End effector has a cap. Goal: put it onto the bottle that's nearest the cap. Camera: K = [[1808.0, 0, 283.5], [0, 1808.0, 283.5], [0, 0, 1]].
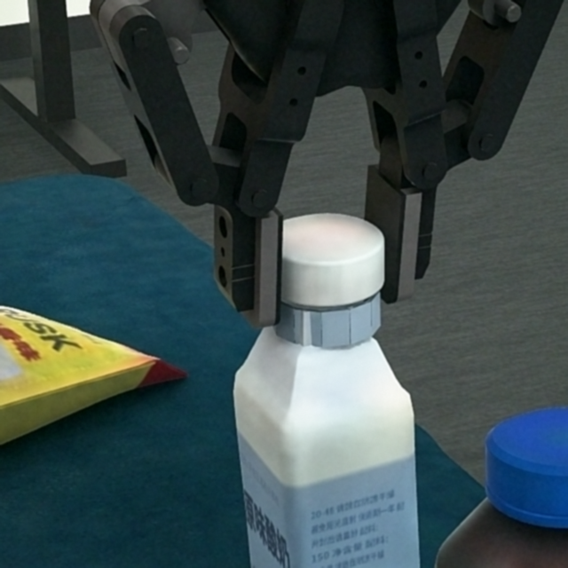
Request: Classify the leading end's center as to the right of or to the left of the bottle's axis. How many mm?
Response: 0 mm

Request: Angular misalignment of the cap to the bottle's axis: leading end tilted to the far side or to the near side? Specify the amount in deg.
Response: far side, 3°

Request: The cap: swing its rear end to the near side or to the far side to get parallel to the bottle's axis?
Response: far side

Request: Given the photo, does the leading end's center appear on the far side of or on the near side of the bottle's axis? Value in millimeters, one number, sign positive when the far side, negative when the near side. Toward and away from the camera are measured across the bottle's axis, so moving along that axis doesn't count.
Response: 2

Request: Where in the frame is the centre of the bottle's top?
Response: (324, 291)

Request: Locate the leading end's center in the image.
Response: (323, 280)

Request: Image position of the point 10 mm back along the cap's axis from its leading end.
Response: (323, 249)

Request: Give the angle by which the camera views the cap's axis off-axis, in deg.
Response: 65°

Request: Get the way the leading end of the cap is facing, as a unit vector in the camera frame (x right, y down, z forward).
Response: [0.01, 0.90, 0.43]

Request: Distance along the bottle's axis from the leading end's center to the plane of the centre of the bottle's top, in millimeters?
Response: 3 mm

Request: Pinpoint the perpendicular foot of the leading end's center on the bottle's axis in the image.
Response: (324, 283)

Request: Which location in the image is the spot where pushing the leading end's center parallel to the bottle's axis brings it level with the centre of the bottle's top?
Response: (323, 288)

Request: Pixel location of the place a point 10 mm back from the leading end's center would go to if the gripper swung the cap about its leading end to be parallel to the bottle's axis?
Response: (322, 248)
